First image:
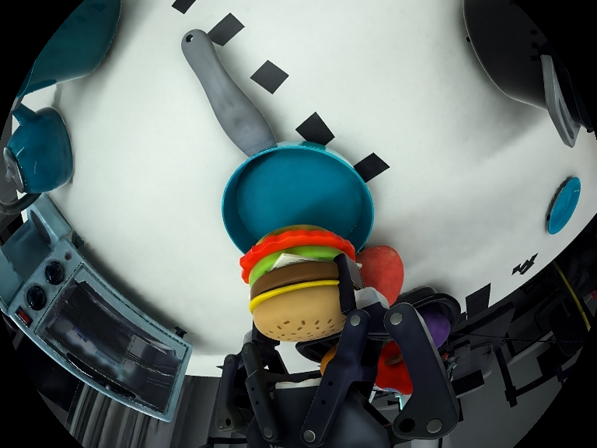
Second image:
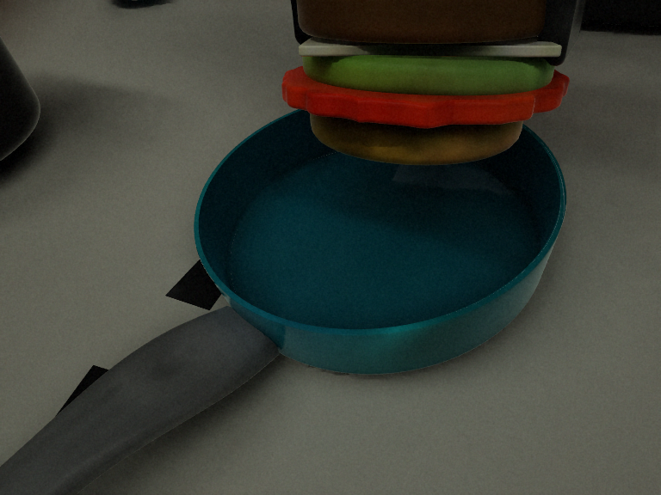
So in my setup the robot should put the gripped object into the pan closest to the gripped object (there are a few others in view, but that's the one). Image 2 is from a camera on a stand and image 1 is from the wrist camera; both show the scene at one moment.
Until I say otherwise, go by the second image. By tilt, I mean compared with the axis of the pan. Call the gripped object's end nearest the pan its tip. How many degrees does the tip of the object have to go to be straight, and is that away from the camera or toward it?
16.7°, away from the camera
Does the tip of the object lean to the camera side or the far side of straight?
It leans to the camera side, by 16.7°.
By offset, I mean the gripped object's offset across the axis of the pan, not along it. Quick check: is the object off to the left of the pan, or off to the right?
It's off to the right.
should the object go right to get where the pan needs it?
no
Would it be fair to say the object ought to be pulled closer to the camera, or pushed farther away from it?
pulled
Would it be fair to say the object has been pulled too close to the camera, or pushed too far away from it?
pushed
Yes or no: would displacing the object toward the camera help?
Yes
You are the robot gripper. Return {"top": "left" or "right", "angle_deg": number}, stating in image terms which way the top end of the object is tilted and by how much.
{"top": "right", "angle_deg": 7.3}
